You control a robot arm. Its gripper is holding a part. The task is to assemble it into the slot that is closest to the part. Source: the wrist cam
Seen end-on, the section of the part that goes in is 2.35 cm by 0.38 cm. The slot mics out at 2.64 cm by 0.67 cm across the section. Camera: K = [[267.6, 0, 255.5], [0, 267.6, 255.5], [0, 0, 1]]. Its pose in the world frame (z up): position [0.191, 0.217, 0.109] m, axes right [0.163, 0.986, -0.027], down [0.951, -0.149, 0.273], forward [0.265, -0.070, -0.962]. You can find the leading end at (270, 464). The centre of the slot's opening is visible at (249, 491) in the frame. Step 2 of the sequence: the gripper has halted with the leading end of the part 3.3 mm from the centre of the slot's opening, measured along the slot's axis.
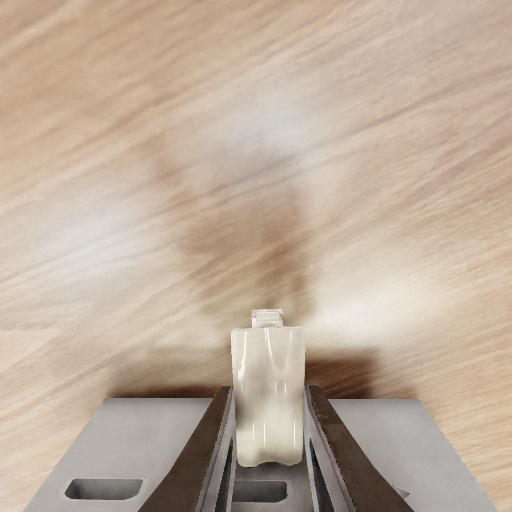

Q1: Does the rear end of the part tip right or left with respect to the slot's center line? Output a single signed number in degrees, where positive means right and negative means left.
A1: 0

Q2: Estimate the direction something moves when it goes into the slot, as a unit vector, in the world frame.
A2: [0.99, -0.14, 0.00]

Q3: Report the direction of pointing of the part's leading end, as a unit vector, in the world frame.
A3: [0.99, -0.14, 0.02]

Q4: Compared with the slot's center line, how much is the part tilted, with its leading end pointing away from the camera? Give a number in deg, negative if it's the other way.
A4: -1

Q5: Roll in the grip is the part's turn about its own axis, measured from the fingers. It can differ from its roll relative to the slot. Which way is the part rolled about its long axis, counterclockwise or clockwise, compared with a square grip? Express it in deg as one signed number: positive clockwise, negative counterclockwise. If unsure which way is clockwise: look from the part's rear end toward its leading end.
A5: -3

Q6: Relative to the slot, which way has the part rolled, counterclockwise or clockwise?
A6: counterclockwise

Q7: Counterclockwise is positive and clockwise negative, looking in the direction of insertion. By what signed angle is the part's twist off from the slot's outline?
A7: +4°

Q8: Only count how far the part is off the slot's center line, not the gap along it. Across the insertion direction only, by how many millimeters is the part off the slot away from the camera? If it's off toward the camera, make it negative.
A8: +6 mm

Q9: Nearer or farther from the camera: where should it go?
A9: nearer

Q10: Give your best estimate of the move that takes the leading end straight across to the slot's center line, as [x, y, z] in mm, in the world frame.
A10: [-1.0, -7.3, 6.7]

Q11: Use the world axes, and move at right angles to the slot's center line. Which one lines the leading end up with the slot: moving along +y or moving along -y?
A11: -y

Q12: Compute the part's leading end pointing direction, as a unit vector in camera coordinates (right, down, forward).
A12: [0.02, 0.97, 0.26]

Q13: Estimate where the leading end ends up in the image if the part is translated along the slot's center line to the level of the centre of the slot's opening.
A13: (270, 471)

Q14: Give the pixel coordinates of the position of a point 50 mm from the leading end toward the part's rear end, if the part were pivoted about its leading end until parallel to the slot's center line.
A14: (268, 347)
